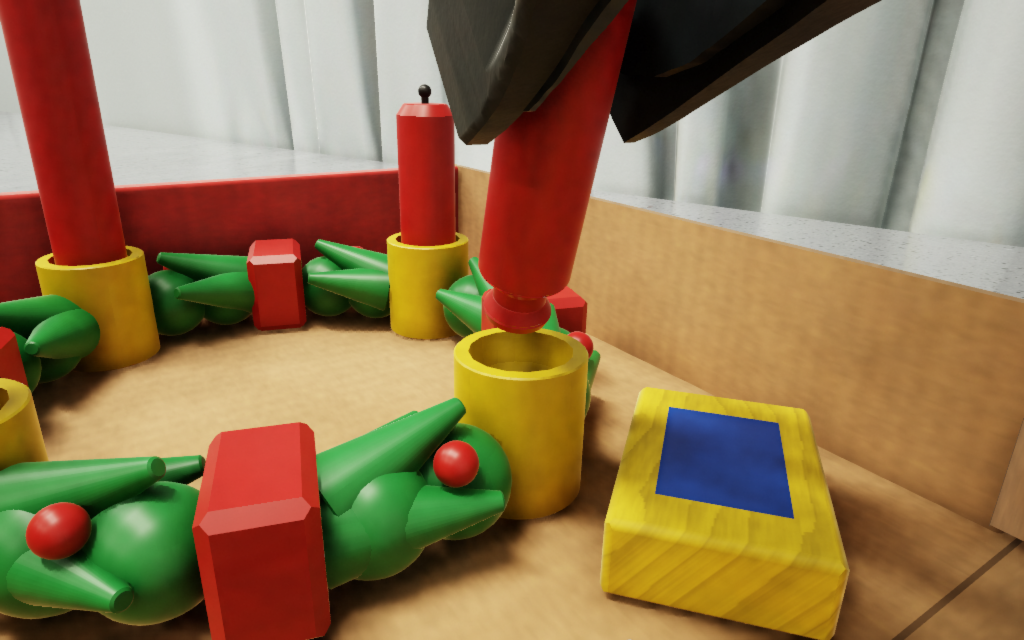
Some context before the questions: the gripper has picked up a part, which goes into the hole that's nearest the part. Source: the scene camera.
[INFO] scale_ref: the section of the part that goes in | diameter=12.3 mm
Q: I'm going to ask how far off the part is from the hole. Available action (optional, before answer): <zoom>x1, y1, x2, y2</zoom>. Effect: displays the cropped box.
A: <zoom>340, 20, 760, 440</zoom>
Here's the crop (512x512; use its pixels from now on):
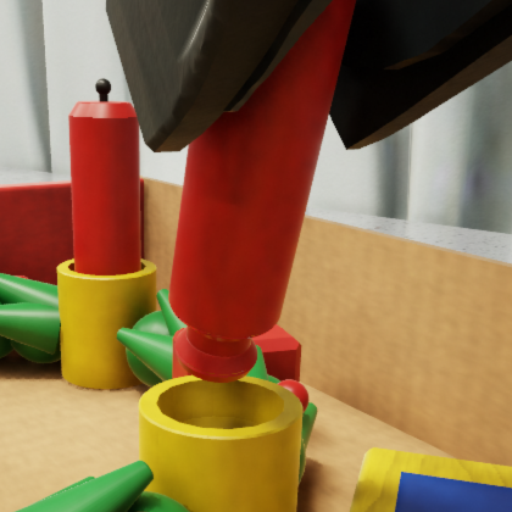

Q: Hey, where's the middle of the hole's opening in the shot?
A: (220, 402)

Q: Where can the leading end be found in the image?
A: (214, 359)

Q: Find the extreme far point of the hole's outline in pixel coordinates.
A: (221, 379)

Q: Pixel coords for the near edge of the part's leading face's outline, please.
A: (212, 385)

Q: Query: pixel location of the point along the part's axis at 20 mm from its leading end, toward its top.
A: (236, 242)

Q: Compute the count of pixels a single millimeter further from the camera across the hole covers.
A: 2.7

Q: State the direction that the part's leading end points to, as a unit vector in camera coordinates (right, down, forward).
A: [-0.14, 0.77, 0.62]

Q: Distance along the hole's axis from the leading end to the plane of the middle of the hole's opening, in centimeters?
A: 0.53 cm

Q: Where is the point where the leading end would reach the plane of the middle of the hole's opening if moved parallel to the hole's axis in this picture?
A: (213, 392)

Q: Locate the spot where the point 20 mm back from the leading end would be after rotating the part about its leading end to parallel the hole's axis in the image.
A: (217, 225)

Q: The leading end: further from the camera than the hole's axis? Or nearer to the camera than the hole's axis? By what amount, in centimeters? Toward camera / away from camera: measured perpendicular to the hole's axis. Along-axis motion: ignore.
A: 0.38 cm further

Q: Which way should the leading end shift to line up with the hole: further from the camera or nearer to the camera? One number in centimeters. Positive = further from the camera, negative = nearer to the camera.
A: -0.38

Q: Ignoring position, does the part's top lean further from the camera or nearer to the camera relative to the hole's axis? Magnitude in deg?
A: 18 degrees nearer

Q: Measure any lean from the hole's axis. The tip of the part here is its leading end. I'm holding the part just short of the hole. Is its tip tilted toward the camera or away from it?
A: Away from the camera.

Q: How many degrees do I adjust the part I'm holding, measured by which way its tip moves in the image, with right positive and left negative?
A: 7°

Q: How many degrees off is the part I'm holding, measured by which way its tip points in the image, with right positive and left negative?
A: -7°

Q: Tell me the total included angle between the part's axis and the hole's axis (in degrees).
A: 20
